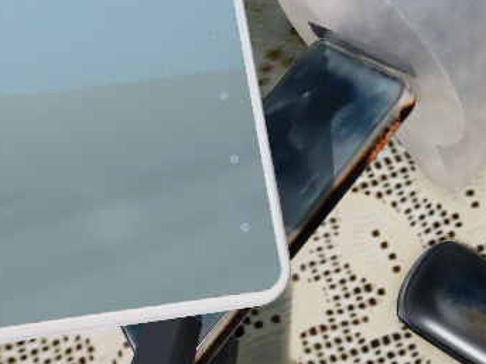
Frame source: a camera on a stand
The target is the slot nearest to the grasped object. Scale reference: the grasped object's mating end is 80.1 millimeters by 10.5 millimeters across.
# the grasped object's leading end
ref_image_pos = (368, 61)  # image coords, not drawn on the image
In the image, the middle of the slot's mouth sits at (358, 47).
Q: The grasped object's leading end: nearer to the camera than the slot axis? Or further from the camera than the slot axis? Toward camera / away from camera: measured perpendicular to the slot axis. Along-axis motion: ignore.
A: nearer
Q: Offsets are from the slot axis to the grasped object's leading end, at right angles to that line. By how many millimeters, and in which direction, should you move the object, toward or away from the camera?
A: 7.3 mm away from the camera
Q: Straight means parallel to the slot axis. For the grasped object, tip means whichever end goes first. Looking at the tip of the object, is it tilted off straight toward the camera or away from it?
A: Toward
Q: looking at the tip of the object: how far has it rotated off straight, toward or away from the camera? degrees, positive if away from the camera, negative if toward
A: -10°
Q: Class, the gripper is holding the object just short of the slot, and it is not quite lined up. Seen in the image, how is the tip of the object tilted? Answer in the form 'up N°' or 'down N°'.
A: up 7°
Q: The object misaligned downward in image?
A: Yes
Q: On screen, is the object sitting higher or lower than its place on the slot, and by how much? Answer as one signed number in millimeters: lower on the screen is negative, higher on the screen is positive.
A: -7.9 mm
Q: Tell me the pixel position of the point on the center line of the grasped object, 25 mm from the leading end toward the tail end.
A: (333, 103)
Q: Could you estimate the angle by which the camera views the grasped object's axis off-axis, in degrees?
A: 81
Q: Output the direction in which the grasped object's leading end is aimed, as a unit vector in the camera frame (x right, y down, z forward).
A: [0.63, -0.77, 0.04]
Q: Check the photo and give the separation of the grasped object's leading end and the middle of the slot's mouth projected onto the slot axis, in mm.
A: 3.6
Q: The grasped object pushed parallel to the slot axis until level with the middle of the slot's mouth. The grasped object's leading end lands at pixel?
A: (373, 56)
